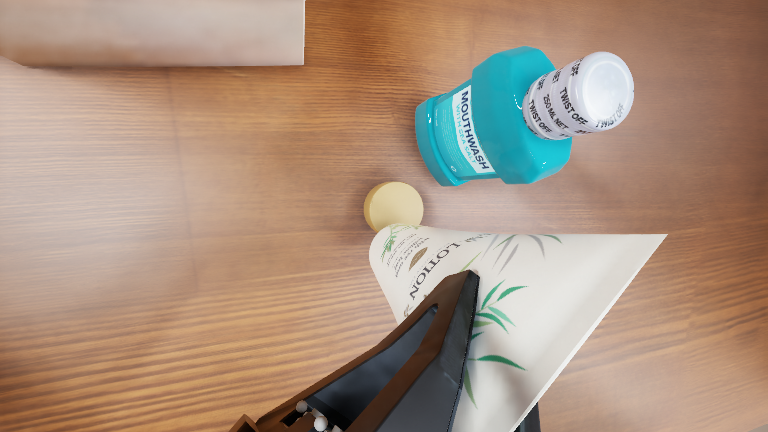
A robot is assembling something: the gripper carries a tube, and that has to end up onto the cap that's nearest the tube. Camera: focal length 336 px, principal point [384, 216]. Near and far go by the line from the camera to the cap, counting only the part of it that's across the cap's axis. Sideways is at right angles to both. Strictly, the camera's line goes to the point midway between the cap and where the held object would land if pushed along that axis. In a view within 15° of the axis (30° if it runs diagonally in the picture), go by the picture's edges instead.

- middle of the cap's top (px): [397, 210]
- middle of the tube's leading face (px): [399, 254]
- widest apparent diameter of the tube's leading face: 62 px
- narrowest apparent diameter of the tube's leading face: 60 px
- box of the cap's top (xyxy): [369, 181, 423, 238]
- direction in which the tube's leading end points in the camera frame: [-0.16, -0.02, 0.99]
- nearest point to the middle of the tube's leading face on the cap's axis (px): [403, 211]
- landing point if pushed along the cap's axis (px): [393, 250]
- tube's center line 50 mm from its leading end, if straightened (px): [423, 268]
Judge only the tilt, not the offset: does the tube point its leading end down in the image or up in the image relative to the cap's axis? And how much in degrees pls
0°
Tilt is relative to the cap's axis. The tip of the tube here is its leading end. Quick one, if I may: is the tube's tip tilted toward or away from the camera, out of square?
Away
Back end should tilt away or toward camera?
away
